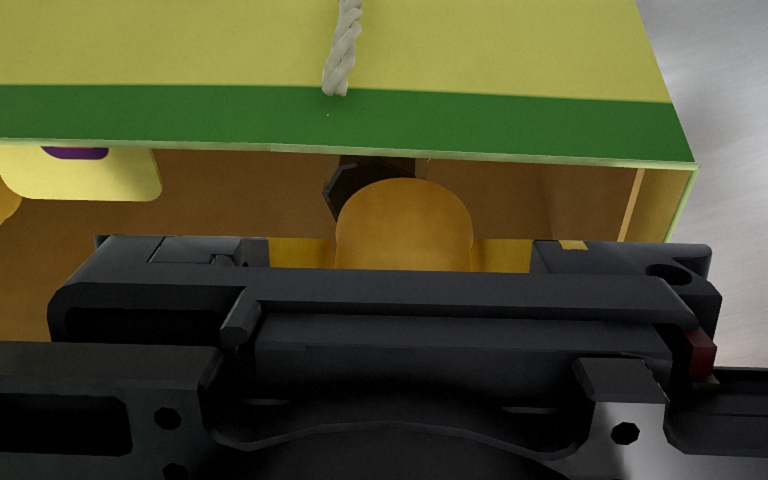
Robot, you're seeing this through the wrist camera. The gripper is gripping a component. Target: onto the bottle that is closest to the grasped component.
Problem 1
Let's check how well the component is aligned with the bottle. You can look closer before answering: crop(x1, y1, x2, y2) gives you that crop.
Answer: crop(230, 10, 570, 350)
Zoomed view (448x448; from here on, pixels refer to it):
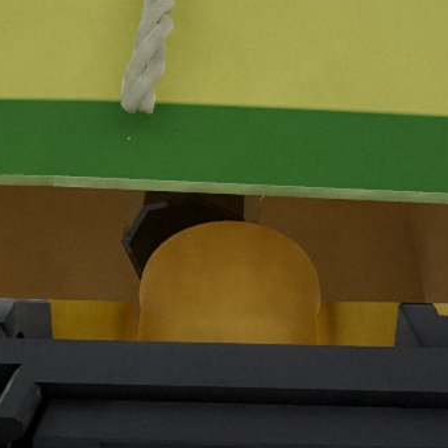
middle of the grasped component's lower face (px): (229, 290)
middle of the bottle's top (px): (189, 249)
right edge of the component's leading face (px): (318, 297)
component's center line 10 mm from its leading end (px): (228, 328)
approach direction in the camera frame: [0.07, -0.69, 0.72]
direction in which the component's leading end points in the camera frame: [0.04, -0.69, 0.73]
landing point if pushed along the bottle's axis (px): (233, 234)
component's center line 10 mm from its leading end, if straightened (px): (227, 328)
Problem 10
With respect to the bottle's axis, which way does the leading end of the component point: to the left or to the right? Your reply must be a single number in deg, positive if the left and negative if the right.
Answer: 1
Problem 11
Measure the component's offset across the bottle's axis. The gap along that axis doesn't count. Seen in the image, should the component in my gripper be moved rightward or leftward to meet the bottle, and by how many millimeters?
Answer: Leftward, 8.6 mm
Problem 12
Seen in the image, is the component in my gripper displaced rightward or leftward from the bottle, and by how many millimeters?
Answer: Rightward, 8.6 mm
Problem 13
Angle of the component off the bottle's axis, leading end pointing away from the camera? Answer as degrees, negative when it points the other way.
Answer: 1
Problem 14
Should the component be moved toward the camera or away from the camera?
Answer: away from the camera
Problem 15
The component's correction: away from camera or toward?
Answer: Away from the camera.
